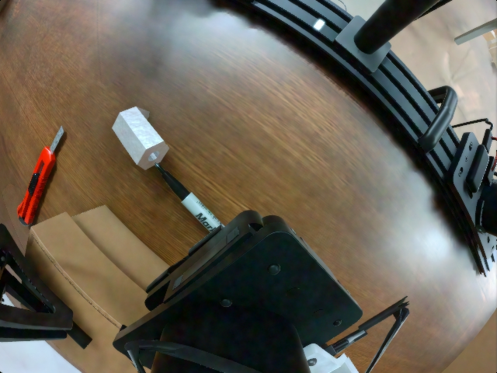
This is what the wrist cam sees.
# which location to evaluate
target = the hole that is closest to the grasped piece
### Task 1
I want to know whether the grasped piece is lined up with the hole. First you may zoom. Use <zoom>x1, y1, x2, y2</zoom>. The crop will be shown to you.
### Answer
<zoom>100, 120, 200, 220</zoom>
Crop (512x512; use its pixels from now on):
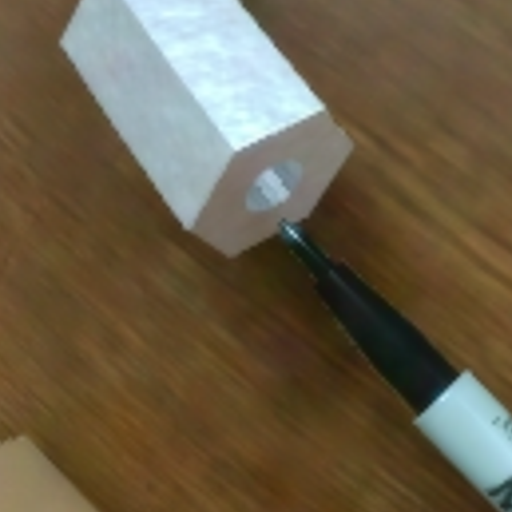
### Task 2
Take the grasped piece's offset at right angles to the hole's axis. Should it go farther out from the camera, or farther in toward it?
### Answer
Farther out from the camera, 2.7 mm.
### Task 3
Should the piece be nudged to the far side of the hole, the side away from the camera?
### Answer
Yes
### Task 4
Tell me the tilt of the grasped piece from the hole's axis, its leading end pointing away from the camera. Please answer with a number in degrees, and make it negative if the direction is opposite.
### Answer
-17
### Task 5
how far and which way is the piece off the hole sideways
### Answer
2.4 mm left
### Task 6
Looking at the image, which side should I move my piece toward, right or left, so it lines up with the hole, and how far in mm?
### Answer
Right, 2.4 mm
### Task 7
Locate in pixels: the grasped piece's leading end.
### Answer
[279, 220]
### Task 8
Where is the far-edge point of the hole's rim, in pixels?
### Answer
[284, 199]
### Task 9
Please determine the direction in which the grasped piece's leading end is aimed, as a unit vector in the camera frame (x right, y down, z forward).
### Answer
[-0.66, -0.73, -0.19]
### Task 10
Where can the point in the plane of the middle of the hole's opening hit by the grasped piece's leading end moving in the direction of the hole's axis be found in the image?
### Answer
[256, 189]
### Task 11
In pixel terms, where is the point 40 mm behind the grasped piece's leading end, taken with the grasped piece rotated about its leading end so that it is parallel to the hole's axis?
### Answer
[446, 425]
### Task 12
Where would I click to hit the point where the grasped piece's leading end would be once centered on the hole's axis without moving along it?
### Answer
[297, 216]
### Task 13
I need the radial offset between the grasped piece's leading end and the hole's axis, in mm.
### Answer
3.6 mm
